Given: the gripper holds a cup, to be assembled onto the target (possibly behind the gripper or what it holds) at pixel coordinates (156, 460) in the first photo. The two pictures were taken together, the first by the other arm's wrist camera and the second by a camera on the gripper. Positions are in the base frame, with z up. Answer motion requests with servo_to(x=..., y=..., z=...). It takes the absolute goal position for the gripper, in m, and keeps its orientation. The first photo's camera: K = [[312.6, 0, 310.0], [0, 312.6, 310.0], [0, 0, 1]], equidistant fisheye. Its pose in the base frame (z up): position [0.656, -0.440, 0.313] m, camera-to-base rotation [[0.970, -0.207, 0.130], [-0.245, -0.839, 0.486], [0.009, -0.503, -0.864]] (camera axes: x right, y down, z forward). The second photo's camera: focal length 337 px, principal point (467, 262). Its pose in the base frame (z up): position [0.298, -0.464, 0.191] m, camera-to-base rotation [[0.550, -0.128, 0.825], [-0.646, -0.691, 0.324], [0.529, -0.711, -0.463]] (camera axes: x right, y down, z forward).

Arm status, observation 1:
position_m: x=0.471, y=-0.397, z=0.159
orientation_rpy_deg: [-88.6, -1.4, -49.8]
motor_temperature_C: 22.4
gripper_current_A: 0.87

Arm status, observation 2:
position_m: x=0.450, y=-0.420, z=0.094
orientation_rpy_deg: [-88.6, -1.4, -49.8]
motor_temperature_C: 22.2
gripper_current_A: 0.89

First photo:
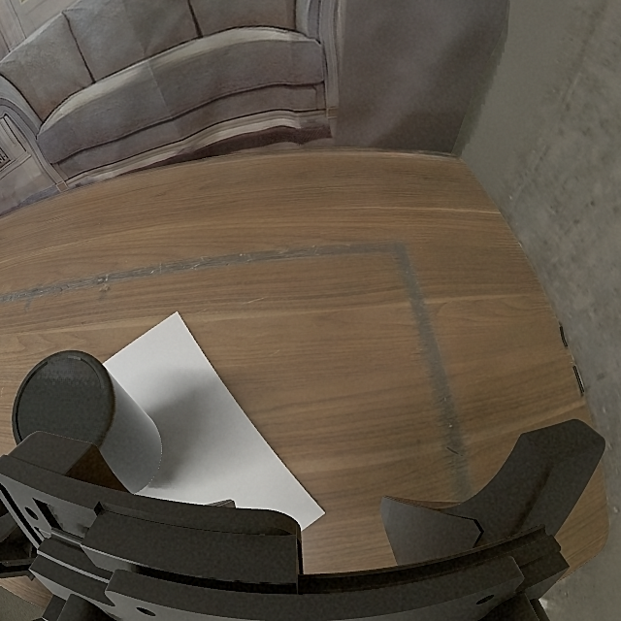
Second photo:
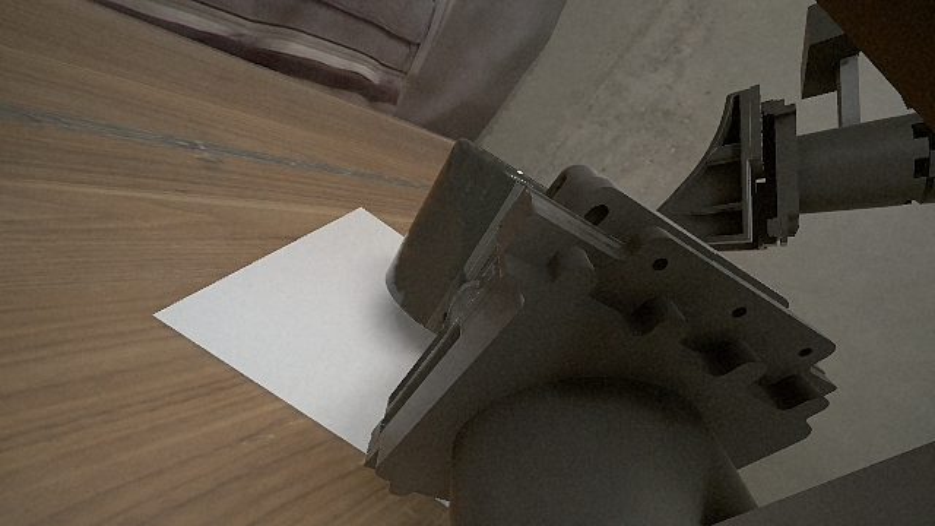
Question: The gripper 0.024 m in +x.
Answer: servo_to(x=0.474, y=-0.420, z=0.094)

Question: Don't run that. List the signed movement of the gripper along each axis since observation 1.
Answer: x=-0.021, y=-0.023, z=-0.065

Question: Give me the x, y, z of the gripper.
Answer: x=0.450, y=-0.420, z=0.094
